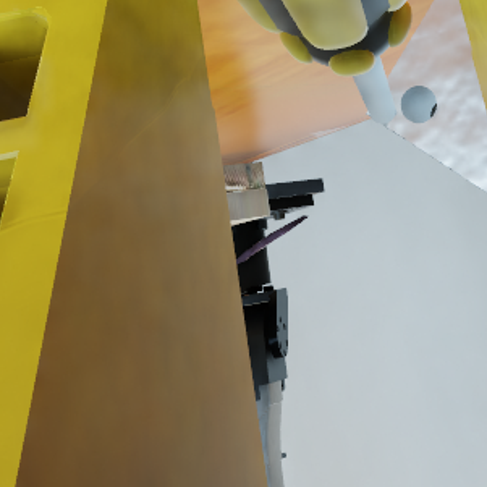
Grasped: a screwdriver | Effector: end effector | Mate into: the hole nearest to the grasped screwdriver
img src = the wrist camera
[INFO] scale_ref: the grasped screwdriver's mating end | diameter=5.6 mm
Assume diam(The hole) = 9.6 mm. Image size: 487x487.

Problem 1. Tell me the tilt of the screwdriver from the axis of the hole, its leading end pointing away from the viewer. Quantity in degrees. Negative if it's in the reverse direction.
10
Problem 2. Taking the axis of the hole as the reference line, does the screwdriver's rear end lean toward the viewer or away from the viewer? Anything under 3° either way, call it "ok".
toward
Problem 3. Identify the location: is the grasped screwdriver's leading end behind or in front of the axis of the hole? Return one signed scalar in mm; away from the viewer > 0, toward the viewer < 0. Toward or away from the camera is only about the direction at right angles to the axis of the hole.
-3
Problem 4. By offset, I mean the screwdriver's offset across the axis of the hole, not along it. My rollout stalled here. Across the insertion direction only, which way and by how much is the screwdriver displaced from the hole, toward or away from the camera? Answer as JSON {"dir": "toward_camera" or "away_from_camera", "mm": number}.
{"dir": "toward_camera", "mm": 3}
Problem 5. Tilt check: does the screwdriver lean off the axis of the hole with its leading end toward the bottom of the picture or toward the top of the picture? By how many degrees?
9° down
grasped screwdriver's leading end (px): (386, 121)
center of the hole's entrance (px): (418, 104)
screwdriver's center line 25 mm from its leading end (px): (378, 98)
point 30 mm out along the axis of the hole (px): (384, 90)
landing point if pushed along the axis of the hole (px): (420, 132)
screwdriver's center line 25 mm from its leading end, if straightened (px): (350, 110)
